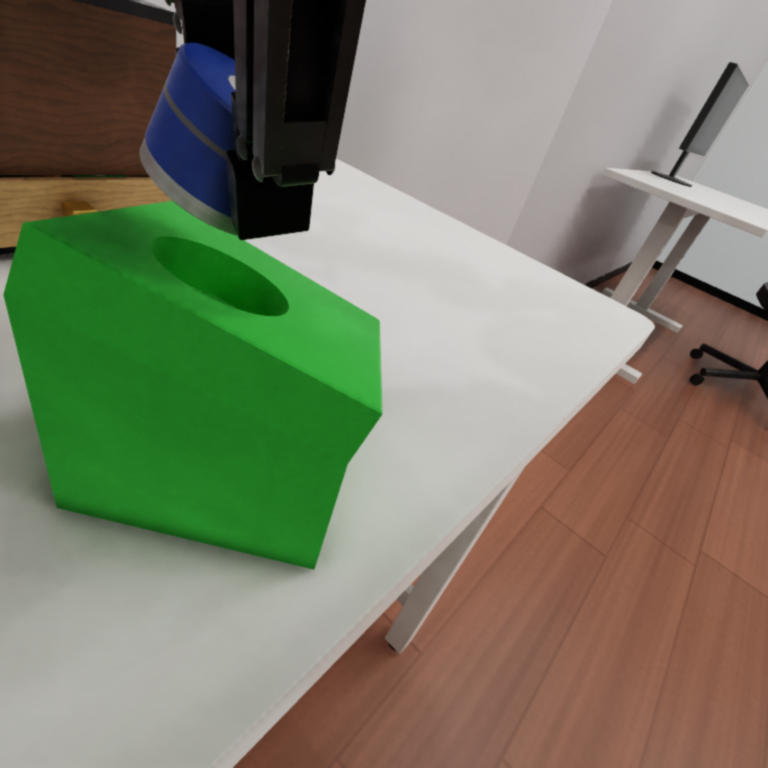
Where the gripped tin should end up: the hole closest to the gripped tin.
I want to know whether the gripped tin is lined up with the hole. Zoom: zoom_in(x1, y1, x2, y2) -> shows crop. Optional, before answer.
zoom_in(0, 10, 390, 400)
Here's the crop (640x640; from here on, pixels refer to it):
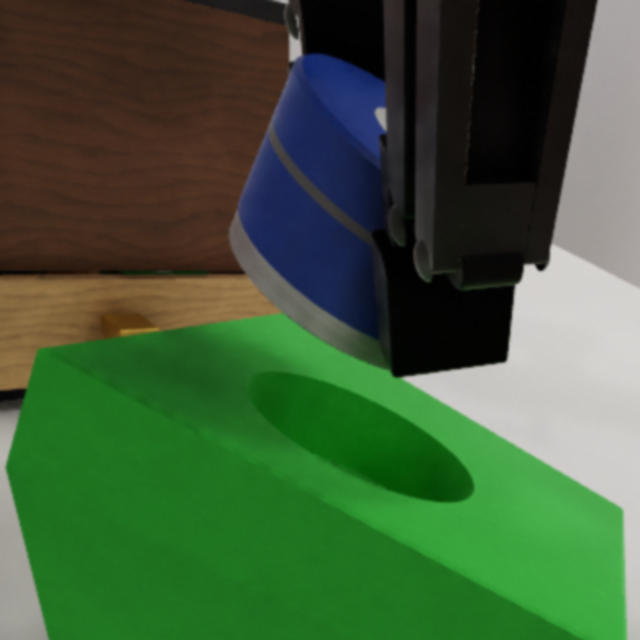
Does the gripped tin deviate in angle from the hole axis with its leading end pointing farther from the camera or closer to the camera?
Farther
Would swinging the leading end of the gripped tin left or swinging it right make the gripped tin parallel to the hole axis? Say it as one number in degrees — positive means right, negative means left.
+4.5
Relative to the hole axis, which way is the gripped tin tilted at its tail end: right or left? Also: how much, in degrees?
4.5° right
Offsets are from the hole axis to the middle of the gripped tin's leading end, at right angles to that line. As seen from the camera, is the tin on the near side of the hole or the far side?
near
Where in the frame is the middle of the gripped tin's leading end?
(349, 294)
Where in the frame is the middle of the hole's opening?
(369, 435)
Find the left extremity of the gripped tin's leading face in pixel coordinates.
(234, 220)
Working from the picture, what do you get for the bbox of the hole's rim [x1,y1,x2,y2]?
[247, 371, 473, 502]
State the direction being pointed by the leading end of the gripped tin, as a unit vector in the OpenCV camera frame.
[-0.62, 0.59, 0.51]
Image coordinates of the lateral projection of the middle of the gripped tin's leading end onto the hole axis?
(419, 328)
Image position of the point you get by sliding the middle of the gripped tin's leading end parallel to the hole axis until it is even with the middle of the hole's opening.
(300, 410)
